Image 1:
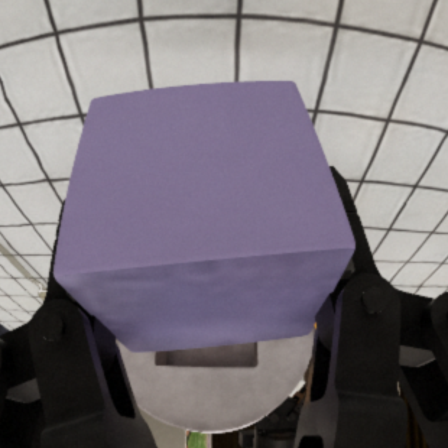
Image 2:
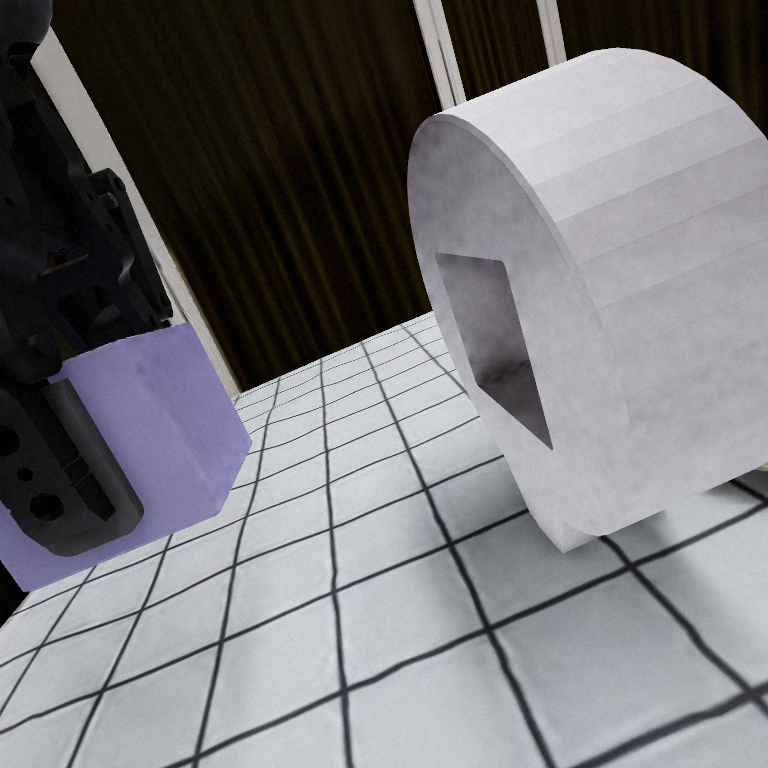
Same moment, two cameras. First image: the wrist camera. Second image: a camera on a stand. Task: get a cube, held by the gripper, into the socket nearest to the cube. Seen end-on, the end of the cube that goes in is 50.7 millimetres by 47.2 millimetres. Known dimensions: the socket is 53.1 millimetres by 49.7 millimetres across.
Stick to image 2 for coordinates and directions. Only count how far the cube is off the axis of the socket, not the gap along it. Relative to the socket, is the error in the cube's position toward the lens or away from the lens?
Away from the lens

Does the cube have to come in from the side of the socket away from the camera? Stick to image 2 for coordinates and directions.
Yes

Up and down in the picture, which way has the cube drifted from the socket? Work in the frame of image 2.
Up
